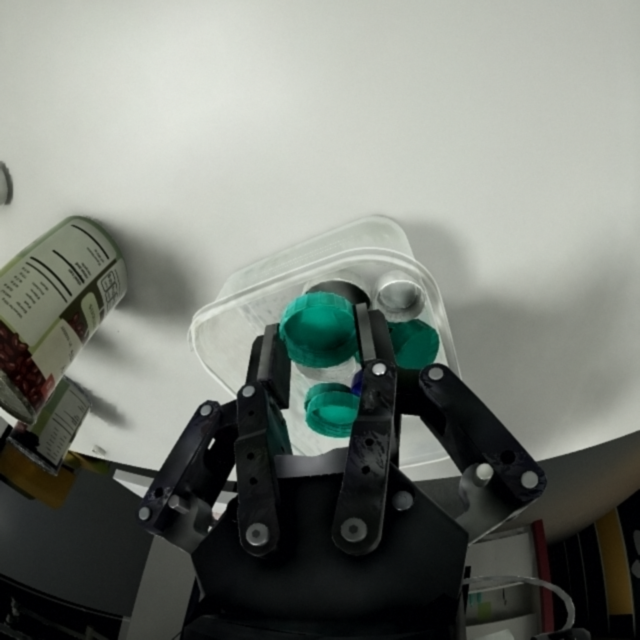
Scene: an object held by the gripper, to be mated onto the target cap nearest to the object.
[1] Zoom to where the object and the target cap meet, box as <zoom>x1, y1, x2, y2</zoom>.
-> <zoom>240, 220, 410, 390</zoom>
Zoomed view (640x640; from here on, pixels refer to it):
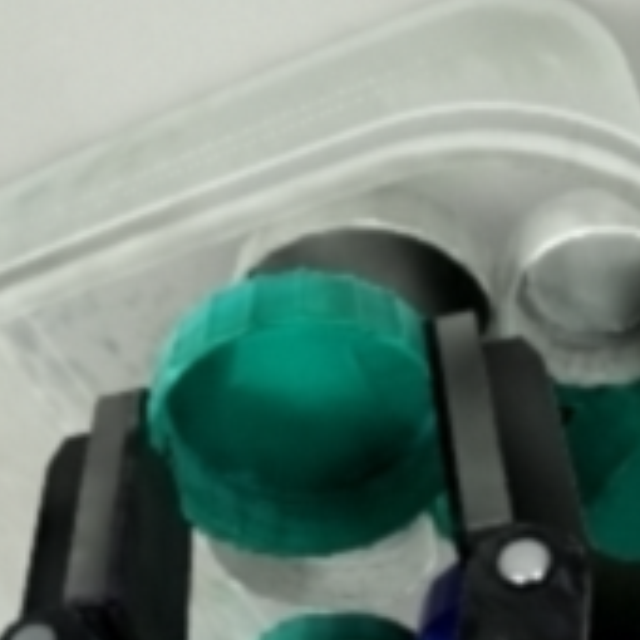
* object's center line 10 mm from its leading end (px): (303, 439)
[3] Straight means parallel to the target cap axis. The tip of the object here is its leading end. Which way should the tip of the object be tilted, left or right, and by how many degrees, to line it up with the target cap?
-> Right, 6 degrees
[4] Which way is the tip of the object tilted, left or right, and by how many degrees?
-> Left, 6 degrees
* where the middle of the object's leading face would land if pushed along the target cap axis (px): (310, 339)
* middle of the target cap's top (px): (362, 342)
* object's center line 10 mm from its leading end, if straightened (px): (295, 440)
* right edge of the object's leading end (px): (451, 397)
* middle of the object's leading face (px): (303, 388)
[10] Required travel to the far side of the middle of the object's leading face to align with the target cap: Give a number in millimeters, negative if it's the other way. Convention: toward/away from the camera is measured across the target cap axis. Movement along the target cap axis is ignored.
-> -0.6
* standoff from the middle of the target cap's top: 10.5 mm
